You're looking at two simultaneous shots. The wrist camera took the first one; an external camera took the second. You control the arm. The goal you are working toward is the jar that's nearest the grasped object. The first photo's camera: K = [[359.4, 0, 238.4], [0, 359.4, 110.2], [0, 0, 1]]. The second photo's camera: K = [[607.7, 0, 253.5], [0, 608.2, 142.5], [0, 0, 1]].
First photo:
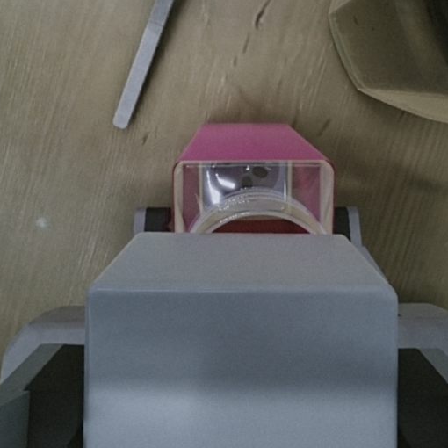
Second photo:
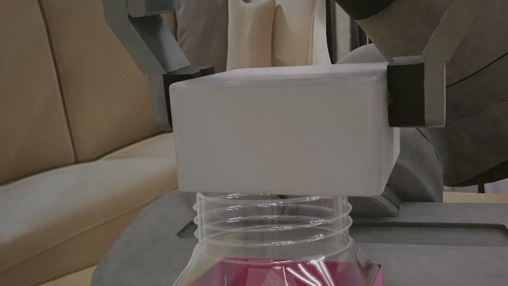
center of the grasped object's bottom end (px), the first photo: [239, 341]
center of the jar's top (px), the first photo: [260, 290]
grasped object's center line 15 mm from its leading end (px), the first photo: [239, 384]
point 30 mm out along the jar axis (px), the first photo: [272, 387]
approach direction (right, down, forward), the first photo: [-0.01, -0.09, 1.00]
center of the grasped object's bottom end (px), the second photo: [298, 170]
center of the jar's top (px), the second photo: [271, 187]
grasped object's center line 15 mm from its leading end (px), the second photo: [296, 121]
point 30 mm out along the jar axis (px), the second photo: [266, 82]
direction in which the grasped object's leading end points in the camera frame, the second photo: [0.06, 0.98, 0.18]
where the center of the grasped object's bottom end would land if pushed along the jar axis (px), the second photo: [299, 181]
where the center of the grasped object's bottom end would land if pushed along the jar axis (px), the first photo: [239, 331]

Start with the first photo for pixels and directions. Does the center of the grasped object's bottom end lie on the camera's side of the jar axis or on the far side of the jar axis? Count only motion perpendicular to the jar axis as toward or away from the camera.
far side

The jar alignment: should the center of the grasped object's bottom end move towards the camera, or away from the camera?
towards

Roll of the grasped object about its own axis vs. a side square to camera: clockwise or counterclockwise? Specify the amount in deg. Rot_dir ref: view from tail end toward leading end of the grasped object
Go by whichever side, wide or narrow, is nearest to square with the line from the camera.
0.7 degrees clockwise

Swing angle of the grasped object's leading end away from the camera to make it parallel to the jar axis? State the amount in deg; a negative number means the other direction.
-5.9

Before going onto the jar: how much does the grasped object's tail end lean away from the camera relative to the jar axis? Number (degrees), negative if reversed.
-5.9

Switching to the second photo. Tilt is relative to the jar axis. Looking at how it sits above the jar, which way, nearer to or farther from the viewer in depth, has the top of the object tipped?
Toward the viewer

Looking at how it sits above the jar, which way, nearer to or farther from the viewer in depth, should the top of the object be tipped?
Away from the viewer
